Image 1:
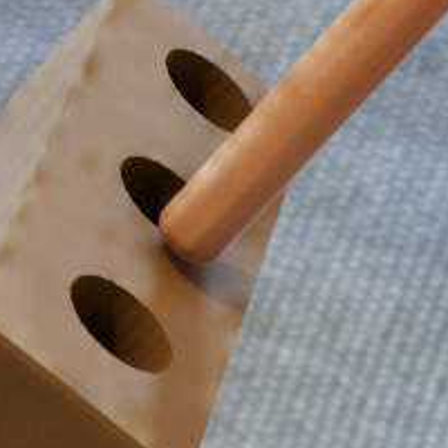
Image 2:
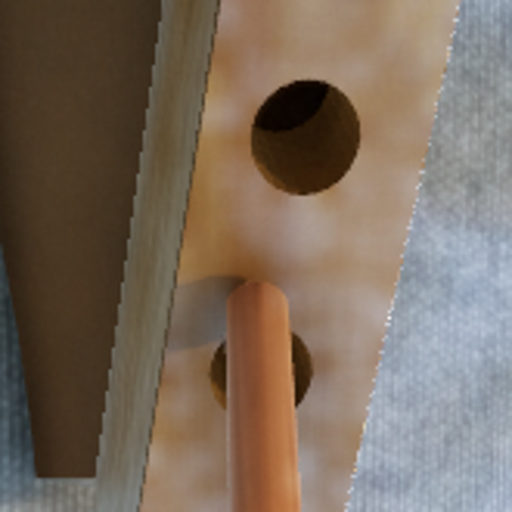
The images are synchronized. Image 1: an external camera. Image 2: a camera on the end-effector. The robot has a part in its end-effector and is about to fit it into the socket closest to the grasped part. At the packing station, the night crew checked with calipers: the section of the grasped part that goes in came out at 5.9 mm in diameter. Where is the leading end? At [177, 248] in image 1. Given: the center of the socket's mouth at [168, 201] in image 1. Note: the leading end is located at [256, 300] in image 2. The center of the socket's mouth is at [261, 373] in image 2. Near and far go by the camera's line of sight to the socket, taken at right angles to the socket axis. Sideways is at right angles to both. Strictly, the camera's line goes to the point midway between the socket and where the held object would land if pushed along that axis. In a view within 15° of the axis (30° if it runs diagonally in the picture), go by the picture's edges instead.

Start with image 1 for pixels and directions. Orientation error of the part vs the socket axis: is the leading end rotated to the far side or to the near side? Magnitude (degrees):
near side, 16°

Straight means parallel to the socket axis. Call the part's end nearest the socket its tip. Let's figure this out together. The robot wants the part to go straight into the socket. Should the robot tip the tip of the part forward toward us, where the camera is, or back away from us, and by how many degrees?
Back away from us, 16 degrees.

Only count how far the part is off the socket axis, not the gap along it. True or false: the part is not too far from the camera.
True

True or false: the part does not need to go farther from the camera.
False
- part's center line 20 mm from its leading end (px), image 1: [350, 60]
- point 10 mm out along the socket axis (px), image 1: [247, 117]
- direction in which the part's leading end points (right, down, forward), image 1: [-0.67, 0.73, 0.15]
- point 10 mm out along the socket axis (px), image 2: [274, 417]
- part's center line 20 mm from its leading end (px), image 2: [262, 444]
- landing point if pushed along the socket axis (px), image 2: [255, 297]
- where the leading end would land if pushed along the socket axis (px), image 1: [171, 254]

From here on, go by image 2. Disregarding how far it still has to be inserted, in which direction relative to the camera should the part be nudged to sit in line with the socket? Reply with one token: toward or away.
away

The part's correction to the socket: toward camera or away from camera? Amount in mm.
Away from camera, 7.0 mm.
